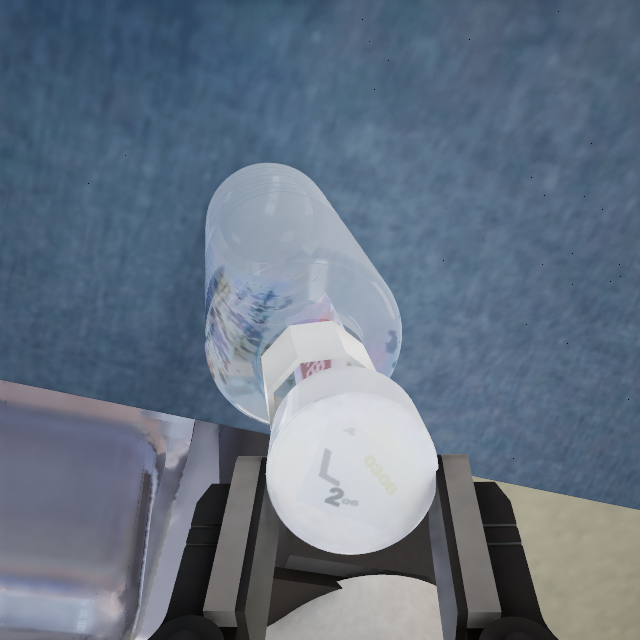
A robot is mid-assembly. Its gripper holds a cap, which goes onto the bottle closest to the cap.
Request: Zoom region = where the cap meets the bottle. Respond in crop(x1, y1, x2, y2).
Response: crop(200, 340, 430, 570)
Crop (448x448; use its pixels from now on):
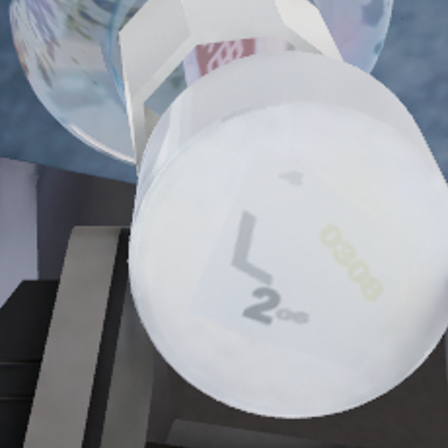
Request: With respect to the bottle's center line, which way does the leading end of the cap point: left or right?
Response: Right
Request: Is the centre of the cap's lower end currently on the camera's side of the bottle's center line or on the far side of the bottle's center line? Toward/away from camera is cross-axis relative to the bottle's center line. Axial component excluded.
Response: Far side
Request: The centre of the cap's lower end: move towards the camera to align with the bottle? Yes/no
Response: Yes
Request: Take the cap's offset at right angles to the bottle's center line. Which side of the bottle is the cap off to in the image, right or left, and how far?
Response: Right, 2.2 mm
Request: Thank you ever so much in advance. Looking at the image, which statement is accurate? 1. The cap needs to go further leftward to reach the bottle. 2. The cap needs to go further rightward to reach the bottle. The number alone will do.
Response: 1
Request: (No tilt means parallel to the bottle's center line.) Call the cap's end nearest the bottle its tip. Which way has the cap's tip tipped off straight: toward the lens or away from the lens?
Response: Away from the lens, by 14.3°.
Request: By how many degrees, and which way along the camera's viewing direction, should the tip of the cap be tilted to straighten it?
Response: 14.3° toward the camera
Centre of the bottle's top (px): [245, 126]
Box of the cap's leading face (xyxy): [140, 48, 429, 323]
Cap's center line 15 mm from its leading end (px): [293, 242]
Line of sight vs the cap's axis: 21.2°
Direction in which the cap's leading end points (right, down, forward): [-0.02, -0.19, 0.98]
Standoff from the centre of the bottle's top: 8.2 mm
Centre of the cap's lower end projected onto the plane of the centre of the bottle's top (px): [272, 150]
